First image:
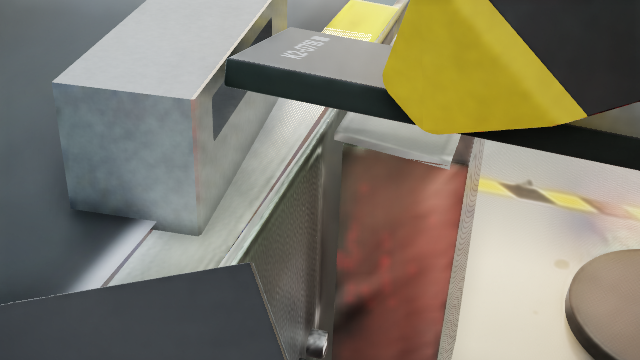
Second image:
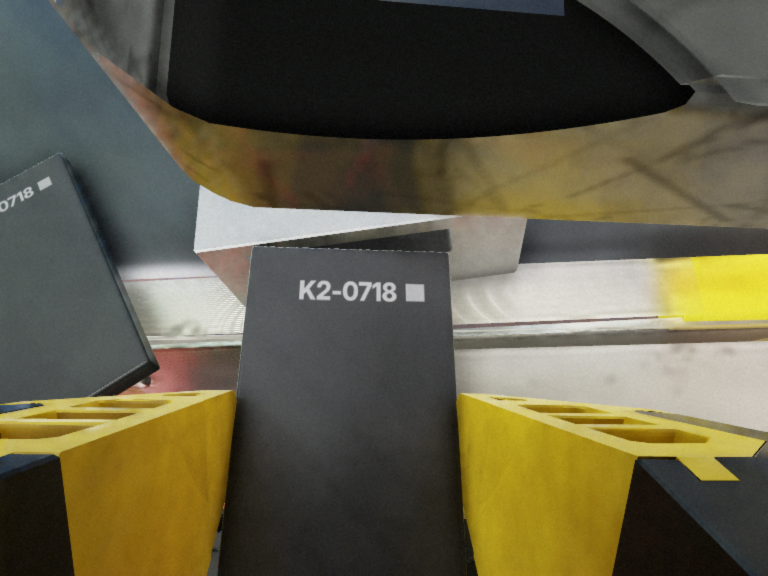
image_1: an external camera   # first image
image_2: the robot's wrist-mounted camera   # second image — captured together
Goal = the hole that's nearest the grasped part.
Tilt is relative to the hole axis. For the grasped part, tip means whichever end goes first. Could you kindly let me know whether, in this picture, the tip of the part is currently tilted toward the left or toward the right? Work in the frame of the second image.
The tip is tilted toward the right.
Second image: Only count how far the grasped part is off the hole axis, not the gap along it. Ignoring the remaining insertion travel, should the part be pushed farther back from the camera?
Yes.
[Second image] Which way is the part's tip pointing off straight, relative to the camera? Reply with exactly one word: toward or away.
toward
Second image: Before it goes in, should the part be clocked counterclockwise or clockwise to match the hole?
counterclockwise
